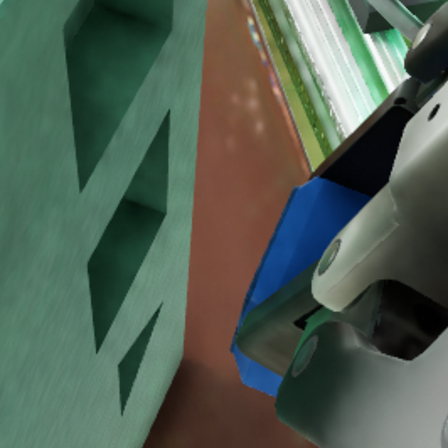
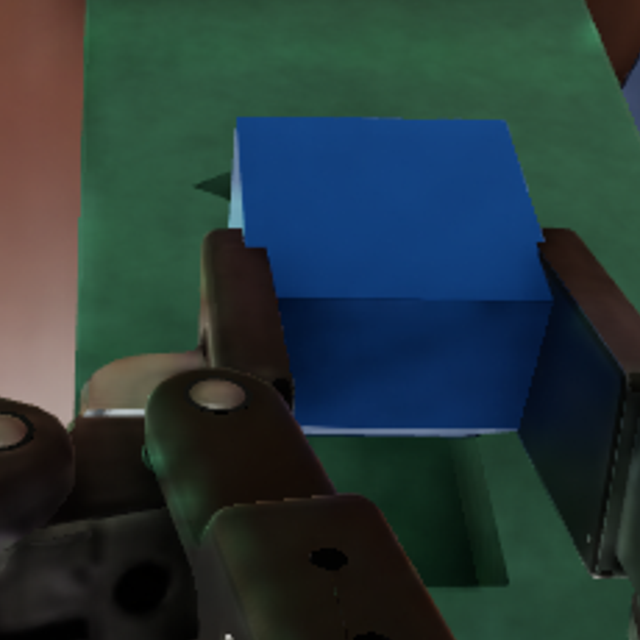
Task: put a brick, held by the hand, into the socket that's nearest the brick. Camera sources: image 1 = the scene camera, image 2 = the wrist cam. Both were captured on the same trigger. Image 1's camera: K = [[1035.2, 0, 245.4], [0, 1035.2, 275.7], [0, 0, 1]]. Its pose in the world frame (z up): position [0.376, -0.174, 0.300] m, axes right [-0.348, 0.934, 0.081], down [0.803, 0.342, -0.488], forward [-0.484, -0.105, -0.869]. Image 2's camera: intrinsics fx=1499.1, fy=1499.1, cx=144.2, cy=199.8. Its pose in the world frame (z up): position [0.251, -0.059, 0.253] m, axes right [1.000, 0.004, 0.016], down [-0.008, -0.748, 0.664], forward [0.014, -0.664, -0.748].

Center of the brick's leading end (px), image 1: (261, 270)
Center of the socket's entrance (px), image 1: (131, 235)
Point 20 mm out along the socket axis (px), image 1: (227, 270)
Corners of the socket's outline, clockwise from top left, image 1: (170, 107), (167, 213), (96, 355), (86, 263)
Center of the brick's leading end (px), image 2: (364, 356)
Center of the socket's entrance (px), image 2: (345, 469)
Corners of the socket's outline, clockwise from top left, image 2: (201, 367), (459, 365), (510, 586), (213, 589)
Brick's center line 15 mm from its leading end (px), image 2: (378, 261)
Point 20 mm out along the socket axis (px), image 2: (360, 368)
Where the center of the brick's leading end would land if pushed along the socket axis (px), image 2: (344, 492)
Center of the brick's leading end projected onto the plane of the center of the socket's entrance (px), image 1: (132, 223)

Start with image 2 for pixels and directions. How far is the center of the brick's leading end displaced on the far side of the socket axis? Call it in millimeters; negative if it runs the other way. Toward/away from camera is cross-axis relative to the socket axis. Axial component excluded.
-3.8

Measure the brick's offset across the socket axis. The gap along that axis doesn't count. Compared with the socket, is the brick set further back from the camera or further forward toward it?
Further forward

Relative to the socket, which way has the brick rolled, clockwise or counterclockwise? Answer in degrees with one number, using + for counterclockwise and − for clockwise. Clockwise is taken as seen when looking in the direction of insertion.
-1

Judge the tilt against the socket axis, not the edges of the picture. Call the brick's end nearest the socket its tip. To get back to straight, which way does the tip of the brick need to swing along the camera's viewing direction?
Away from the camera

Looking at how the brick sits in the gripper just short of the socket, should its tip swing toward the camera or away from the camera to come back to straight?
Its tip should swing 3° away from the camera.
